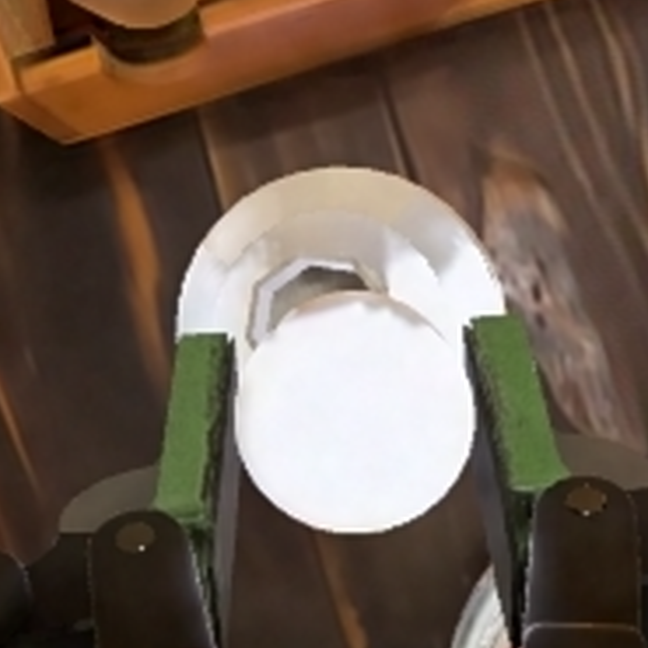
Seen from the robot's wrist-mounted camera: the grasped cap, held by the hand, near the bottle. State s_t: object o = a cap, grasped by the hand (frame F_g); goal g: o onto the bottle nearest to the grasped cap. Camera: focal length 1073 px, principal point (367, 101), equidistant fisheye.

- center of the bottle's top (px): (316, 322)
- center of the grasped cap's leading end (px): (354, 396)
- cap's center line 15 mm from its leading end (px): (354, 414)
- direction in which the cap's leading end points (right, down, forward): [0.00, 0.10, 0.99]
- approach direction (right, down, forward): [0.05, 0.23, 0.97]
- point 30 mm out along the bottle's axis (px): (299, 316)
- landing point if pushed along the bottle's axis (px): (364, 389)
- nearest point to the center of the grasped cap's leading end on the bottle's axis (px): (298, 316)

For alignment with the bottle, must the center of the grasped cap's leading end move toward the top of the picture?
yes

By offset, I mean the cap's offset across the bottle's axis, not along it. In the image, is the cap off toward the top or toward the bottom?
Bottom

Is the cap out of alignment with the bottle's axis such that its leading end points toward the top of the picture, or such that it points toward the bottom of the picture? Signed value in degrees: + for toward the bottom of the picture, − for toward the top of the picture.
-7.4

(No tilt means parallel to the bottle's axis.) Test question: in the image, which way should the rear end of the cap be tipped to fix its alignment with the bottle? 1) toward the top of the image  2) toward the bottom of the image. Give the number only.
1

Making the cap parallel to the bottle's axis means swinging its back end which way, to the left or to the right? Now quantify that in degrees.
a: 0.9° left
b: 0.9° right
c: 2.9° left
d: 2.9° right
c

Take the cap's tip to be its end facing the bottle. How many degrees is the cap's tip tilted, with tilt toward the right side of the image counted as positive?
-2.9°
